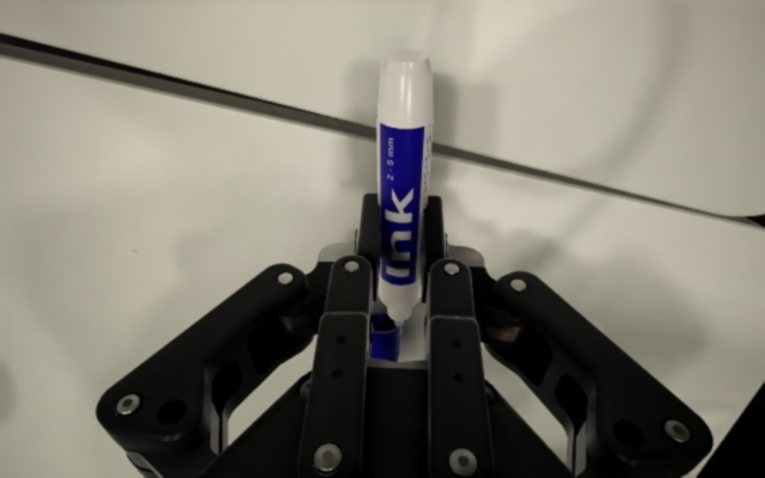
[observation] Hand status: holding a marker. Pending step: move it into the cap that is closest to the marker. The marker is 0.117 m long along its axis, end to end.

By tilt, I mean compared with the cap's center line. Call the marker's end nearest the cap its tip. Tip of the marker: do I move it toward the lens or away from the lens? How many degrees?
Toward the lens, 16°
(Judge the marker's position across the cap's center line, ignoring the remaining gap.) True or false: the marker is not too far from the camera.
True
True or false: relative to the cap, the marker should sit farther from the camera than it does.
True
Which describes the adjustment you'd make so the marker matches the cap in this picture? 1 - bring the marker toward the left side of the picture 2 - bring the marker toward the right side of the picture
1
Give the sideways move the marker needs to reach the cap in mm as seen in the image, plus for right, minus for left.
-7.6 mm
